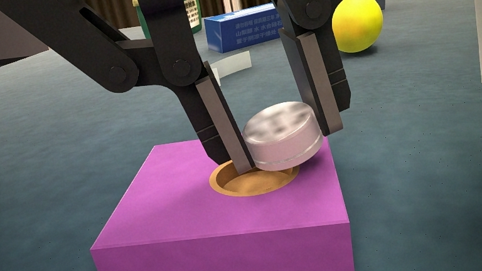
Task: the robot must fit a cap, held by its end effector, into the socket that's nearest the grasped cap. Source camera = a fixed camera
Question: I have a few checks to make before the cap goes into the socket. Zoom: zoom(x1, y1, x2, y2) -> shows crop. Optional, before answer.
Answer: zoom(170, 10, 400, 240)
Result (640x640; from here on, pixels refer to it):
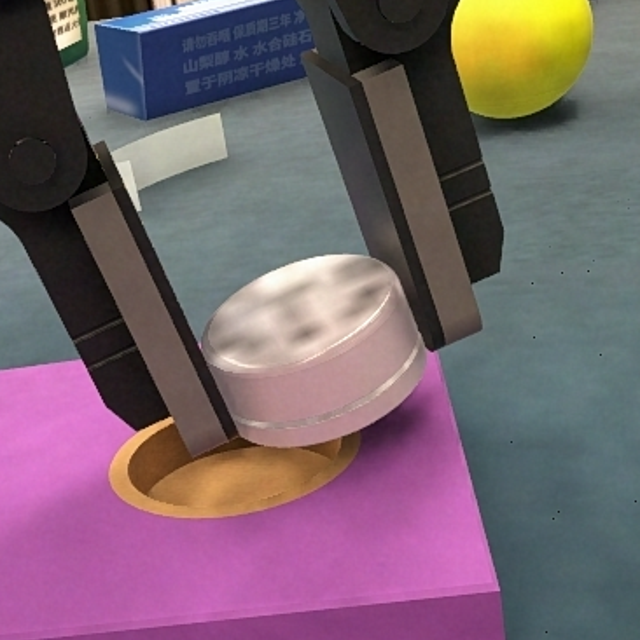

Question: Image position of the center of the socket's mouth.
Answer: (233, 450)

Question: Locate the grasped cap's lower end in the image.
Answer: (325, 381)

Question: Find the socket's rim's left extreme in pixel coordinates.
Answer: (127, 468)

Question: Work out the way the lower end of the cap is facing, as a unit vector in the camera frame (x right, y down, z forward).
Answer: [0.36, 0.81, 0.46]

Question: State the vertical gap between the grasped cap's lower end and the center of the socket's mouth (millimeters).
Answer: 7.7 mm

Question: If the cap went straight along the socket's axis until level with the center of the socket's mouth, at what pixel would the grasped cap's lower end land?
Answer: (333, 433)

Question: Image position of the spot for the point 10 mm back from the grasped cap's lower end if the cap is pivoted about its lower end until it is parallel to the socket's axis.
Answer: (314, 312)

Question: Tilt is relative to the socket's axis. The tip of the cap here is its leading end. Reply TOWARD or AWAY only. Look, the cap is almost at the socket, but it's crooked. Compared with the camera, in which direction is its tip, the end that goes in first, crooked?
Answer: AWAY

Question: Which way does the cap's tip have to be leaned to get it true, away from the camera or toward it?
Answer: Toward

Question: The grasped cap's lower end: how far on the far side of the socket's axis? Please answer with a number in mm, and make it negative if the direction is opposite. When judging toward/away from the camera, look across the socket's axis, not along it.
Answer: 0.3

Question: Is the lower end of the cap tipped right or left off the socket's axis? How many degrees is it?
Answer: Right, 11°
